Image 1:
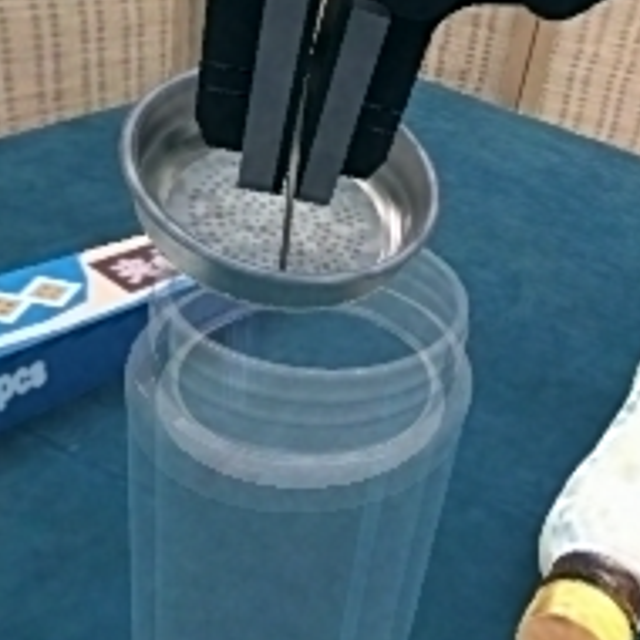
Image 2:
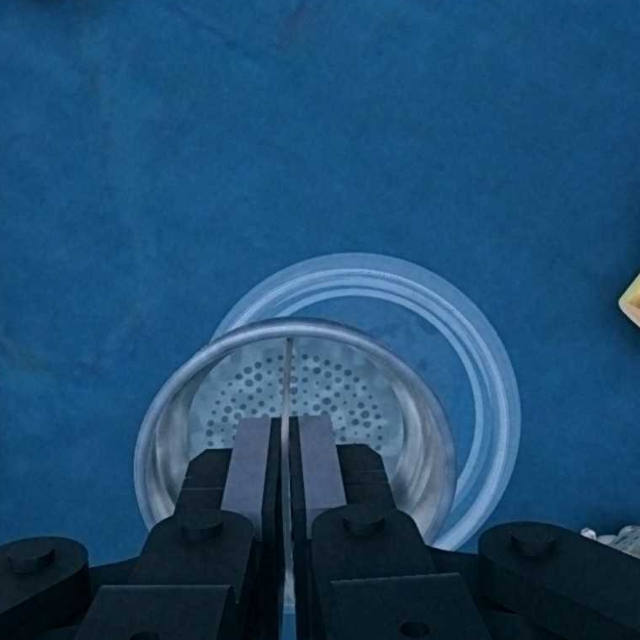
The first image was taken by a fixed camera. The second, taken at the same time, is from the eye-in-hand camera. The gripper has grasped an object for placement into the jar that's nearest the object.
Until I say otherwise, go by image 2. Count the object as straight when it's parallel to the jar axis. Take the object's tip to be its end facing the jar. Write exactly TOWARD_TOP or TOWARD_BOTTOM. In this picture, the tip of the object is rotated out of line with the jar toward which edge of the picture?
TOWARD_TOP
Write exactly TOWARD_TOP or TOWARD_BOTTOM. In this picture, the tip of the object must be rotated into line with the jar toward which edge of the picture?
TOWARD_BOTTOM
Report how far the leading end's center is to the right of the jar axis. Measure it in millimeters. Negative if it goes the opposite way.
-8.7
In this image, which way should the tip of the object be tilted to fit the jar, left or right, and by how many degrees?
Right, 6 degrees
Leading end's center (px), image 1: x=281, y=220
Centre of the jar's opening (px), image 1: x=323, y=281
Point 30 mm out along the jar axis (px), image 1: x=341, y=139
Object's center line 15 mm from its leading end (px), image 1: x=296, y=162
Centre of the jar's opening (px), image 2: x=348, y=427
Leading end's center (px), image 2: x=295, y=435
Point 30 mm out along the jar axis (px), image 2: x=339, y=449
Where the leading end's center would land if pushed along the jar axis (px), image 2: x=302, y=426
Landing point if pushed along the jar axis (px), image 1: x=276, y=277
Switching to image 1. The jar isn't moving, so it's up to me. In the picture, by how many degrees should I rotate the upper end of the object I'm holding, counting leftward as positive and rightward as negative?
7°
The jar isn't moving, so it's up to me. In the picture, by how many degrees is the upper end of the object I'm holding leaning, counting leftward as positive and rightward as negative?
-7°
